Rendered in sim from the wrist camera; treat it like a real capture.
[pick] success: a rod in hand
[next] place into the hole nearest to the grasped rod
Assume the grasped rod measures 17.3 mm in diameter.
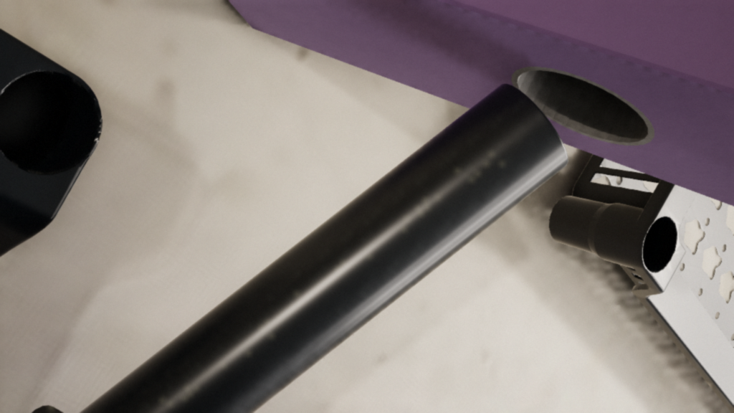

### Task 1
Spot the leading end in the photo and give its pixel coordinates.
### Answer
x=533, y=124

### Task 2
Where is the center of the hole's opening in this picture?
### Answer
x=581, y=107

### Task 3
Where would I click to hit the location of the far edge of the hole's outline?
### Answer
x=569, y=127

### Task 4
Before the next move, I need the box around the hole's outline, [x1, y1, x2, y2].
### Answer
[517, 70, 647, 142]

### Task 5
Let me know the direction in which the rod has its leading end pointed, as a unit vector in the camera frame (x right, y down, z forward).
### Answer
[0.79, -0.61, 0.07]

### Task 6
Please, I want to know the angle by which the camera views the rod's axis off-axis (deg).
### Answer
74°

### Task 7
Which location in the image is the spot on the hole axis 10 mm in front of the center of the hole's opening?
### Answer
x=555, y=159

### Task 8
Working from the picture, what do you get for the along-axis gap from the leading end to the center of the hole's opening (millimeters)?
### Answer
6 mm

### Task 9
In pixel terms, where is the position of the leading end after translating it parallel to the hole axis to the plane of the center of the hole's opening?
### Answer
x=550, y=92

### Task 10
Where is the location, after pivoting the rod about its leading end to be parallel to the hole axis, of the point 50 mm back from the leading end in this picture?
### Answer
x=399, y=396

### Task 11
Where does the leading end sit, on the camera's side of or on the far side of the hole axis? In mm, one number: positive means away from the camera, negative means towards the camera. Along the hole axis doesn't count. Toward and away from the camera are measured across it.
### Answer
-1

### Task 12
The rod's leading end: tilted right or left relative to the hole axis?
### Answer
right

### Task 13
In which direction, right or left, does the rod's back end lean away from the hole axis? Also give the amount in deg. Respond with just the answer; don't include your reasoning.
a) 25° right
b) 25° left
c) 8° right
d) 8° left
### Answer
b
